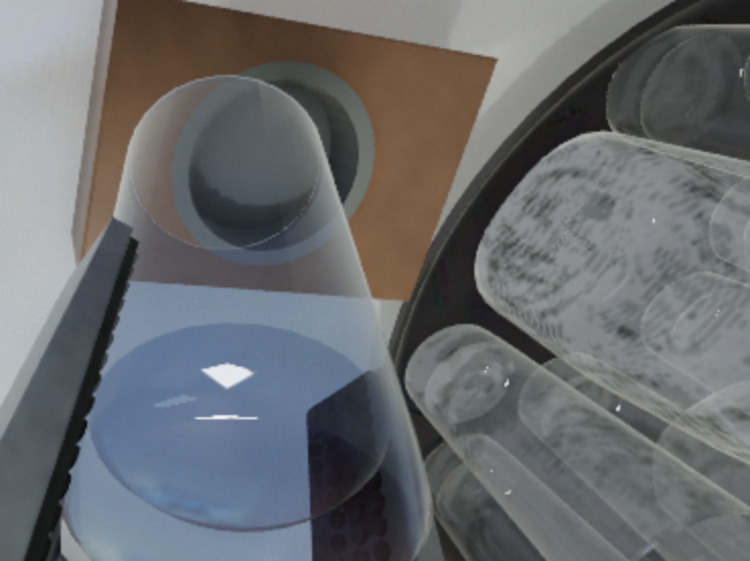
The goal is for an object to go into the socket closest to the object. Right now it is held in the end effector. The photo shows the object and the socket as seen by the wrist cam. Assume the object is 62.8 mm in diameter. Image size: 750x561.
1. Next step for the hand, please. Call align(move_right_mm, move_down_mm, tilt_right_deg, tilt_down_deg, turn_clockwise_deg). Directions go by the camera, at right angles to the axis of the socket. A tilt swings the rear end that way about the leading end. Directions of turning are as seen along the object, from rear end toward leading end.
align(24.6, 5.8, 16, -8, 0)

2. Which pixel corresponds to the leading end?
(222, 169)

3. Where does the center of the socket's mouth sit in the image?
(275, 170)

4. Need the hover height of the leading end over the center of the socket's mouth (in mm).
15

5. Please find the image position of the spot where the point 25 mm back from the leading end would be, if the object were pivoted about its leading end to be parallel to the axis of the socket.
(249, 194)

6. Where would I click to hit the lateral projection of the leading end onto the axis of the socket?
(292, 182)

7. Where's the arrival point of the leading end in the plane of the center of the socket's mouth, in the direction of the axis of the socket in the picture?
(210, 157)
